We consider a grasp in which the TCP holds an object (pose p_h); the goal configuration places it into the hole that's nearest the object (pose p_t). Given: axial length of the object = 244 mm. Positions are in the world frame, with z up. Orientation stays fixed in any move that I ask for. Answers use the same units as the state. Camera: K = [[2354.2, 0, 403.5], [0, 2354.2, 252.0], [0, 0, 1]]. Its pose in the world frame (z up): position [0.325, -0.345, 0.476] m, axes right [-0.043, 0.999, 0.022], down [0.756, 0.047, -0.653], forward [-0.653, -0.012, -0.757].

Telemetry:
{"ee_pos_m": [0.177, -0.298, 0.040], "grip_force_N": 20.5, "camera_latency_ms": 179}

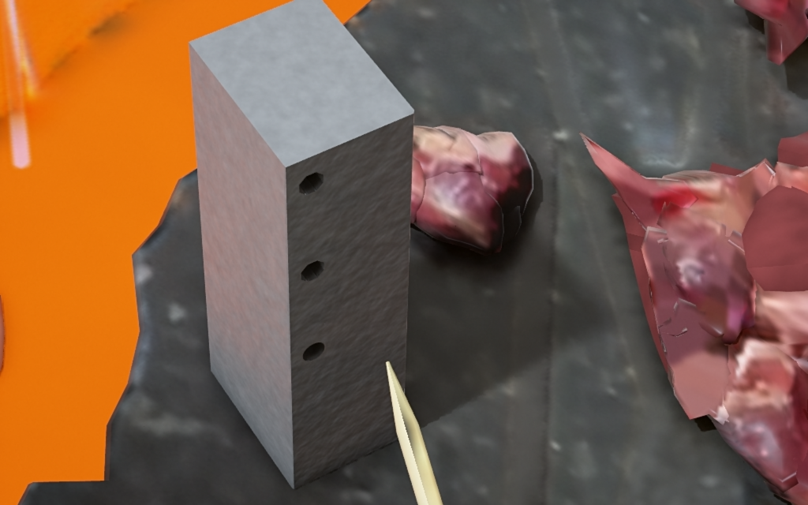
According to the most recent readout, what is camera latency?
179 ms
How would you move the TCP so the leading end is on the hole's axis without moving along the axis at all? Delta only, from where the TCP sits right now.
[0.001, -0.002, 0.002]
